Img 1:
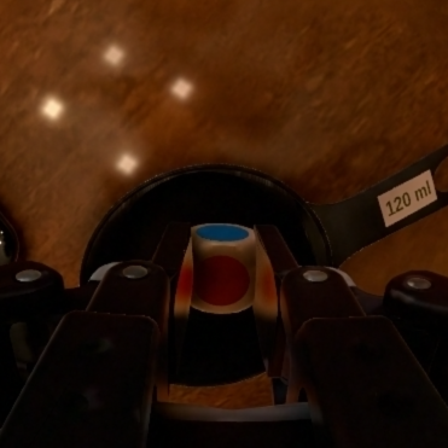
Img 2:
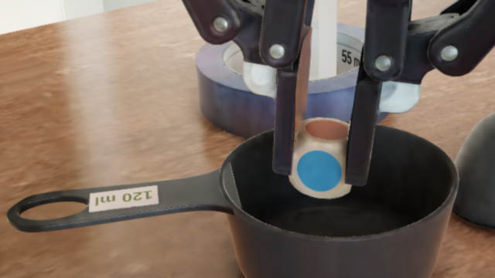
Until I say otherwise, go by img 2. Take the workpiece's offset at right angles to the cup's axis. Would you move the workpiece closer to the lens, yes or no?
No

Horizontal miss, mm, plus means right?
-6 mm

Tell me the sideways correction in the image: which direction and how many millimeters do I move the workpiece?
Right, 6 mm

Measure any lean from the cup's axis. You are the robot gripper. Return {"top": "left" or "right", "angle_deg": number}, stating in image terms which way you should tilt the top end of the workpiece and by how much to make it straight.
{"top": "left", "angle_deg": 5.7}

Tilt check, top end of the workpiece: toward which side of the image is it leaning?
Right

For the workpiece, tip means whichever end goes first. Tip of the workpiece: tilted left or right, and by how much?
Left by 5.7°

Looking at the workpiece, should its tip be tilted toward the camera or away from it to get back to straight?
away

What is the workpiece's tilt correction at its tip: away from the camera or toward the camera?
The tip needs 2.0° away from the camera.
